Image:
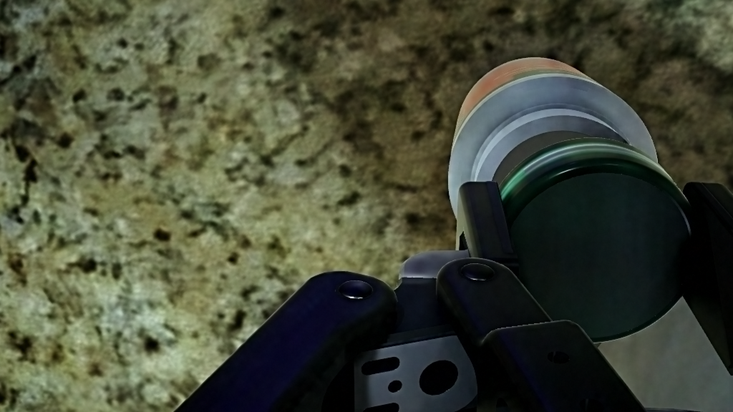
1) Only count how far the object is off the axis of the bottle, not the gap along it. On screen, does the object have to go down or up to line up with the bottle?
Up

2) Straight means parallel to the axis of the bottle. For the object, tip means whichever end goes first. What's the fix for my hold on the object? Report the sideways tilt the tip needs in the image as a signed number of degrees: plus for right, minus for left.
4°

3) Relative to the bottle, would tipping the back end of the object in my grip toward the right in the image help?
No

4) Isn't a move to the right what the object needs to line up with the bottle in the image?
No

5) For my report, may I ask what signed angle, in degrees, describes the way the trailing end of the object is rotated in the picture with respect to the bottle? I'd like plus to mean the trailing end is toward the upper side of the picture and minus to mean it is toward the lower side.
-10°
